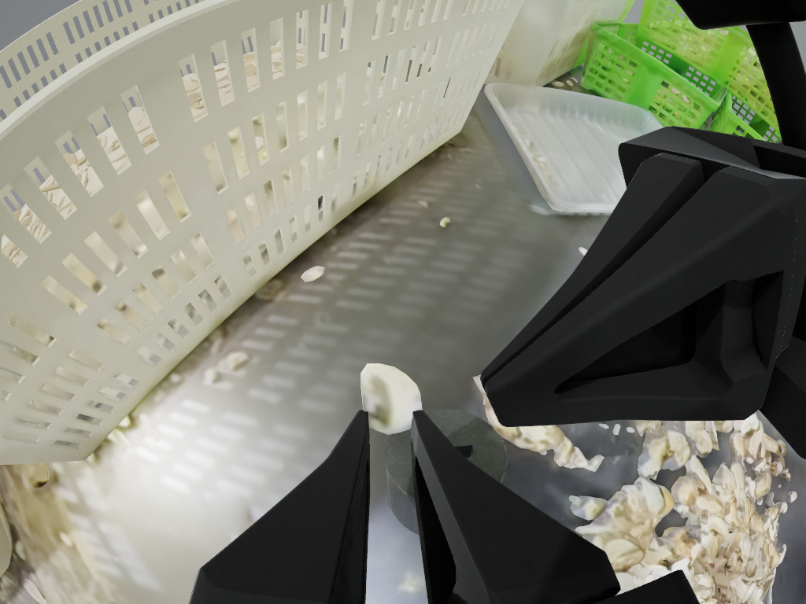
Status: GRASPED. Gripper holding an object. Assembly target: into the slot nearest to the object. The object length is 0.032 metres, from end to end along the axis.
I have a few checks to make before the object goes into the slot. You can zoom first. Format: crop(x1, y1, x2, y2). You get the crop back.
crop(280, 310, 540, 570)
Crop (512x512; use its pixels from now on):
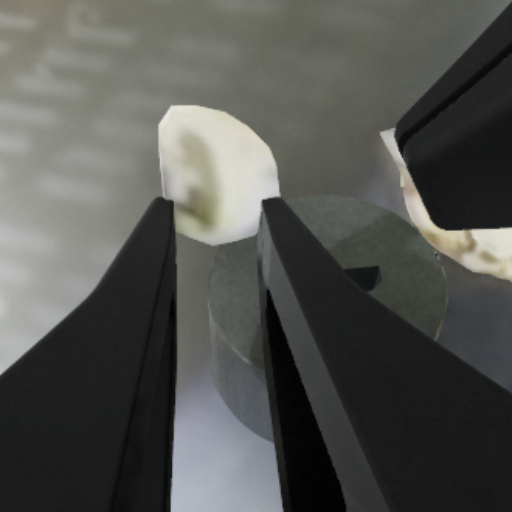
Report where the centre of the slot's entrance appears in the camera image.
[329, 282]
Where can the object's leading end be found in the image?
[230, 240]
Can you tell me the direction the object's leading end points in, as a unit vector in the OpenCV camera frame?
[0.12, 0.82, 0.57]
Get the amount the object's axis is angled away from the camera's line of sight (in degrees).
36
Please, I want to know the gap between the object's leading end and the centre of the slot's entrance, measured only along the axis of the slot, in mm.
30
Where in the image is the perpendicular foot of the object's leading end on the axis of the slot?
[342, 189]
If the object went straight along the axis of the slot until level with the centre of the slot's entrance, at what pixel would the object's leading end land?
[233, 329]
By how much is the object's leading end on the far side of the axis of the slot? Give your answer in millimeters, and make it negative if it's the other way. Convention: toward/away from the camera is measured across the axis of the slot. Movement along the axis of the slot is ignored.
-12
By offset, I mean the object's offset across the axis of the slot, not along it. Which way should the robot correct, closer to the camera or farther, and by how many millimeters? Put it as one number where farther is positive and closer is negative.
+12 mm
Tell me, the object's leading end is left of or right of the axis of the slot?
Left
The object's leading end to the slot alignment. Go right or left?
Right
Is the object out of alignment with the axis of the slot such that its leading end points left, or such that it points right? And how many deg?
7° right
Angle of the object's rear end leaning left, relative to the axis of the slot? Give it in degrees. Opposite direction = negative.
7
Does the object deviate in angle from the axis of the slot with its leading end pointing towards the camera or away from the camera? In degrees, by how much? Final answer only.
3° away
